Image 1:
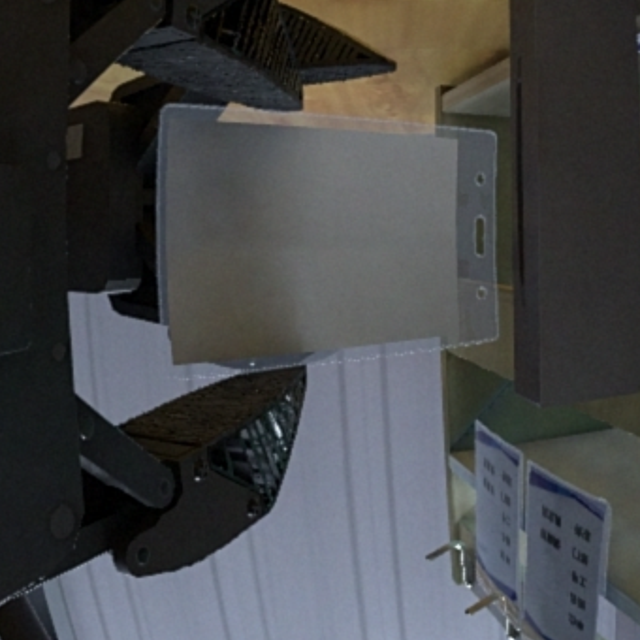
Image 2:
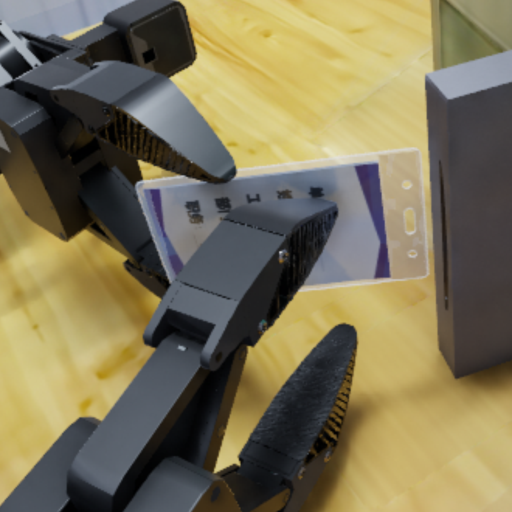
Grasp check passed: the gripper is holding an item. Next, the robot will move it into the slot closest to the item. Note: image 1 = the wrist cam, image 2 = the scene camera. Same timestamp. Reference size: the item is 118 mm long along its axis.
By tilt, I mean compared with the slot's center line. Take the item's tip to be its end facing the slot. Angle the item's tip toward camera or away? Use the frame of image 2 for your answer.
away
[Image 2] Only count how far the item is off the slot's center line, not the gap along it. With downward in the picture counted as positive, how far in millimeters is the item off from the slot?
-13.1 mm
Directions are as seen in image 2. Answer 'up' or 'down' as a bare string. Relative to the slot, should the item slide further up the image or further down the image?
down
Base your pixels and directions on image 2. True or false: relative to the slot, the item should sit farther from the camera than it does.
True
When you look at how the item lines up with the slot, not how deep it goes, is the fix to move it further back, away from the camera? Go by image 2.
Yes
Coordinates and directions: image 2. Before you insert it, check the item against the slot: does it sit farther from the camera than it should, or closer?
Closer
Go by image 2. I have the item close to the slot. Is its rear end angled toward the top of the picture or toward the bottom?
Top
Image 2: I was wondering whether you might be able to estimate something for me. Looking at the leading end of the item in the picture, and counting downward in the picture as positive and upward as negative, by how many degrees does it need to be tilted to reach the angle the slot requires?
-11°
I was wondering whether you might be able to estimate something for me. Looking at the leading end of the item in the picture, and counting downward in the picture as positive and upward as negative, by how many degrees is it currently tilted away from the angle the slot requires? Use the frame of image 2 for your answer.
+11°
